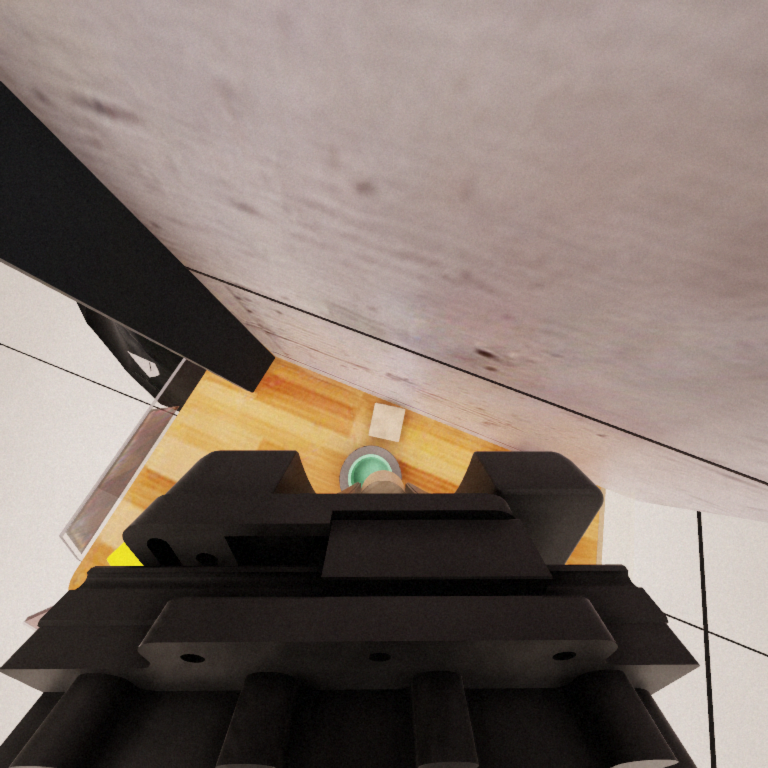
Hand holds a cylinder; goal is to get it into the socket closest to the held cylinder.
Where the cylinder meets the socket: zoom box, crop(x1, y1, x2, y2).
crop(350, 440, 480, 570)
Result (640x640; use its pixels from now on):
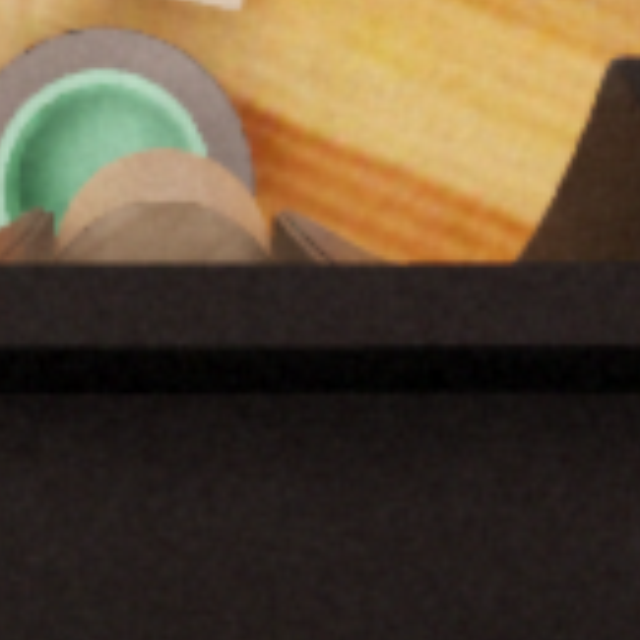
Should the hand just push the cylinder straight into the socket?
Not yet. Tilt the cylinder's tail end 9.0 degrees toward the top of the picture, pivoting on its leading end. Move the cylinder 10.8 mm to the left and 7.8 mm toward the top of the picture. Then push it straight in.
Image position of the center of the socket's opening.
[100, 185]
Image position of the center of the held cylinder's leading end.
[163, 261]
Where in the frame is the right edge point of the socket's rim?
[197, 185]
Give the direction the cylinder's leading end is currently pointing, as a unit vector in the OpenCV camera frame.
[0.00, 0.16, 0.99]
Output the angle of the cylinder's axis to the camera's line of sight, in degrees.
16.2 degrees
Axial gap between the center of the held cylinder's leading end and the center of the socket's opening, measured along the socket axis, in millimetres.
Hard to tell from nearly end-on: probably 22 to 43 mm. A look from the side would settle it.
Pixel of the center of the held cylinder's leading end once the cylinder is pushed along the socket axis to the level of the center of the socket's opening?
[164, 236]
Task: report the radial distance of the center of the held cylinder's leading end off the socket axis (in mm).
13.3 mm
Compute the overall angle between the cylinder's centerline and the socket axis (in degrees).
9.0 degrees
